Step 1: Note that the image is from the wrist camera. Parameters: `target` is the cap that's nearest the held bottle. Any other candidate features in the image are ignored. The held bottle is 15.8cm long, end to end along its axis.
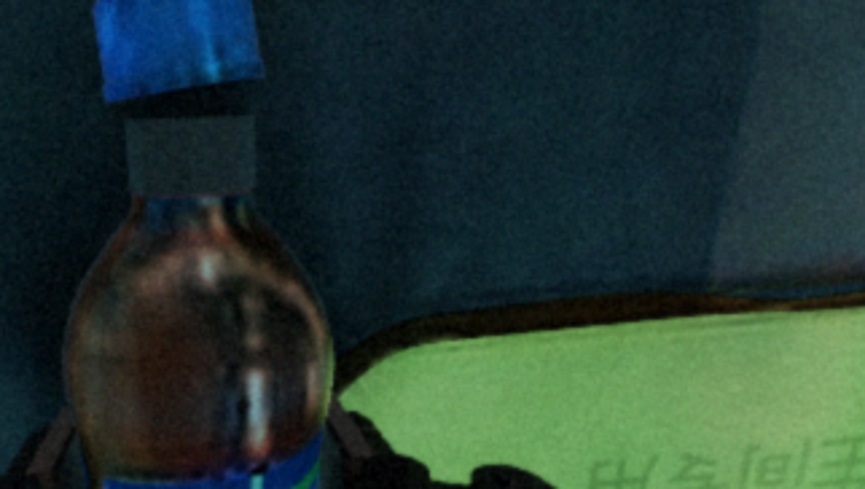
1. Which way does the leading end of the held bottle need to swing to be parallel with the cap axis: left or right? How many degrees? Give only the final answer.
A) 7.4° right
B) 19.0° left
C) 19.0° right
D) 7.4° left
D
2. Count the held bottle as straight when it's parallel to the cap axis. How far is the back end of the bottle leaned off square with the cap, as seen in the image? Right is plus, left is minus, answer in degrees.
-7.4°
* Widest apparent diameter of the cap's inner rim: 139 px
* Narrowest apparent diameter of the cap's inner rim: 4 px
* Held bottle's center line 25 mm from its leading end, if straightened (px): x=209, y=239
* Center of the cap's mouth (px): x=185, y=89
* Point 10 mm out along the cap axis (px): x=193, y=141
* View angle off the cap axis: 88.7°
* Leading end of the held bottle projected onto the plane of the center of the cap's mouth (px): x=185, y=89
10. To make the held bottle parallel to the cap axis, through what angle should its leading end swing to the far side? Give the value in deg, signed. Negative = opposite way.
-1.3
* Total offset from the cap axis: 0.4 mm
